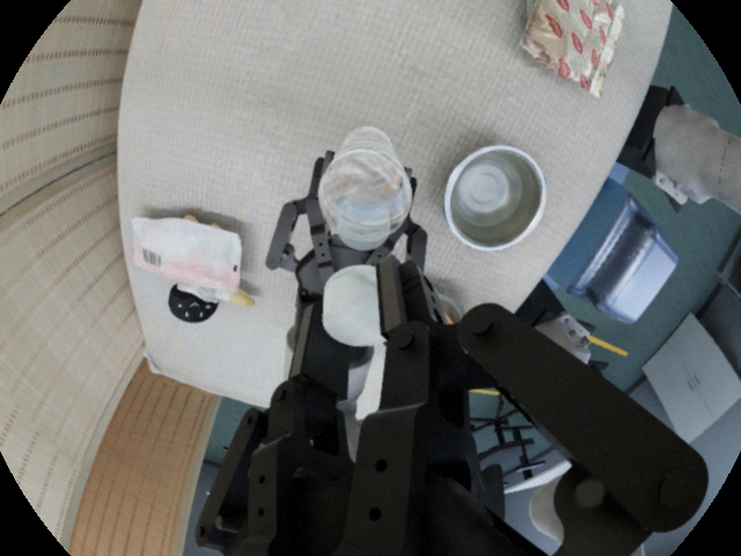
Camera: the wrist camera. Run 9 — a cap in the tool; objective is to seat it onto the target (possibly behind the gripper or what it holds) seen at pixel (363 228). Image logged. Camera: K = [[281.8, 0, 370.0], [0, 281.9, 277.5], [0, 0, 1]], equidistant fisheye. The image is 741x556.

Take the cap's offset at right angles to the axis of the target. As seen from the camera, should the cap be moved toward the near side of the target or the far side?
near

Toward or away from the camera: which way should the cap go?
Toward the camera

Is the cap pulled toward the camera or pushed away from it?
pushed

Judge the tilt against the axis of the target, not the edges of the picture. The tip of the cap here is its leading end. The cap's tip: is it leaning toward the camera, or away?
toward

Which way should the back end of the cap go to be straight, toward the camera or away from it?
Toward the camera, by 4°.

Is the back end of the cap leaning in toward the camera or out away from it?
away
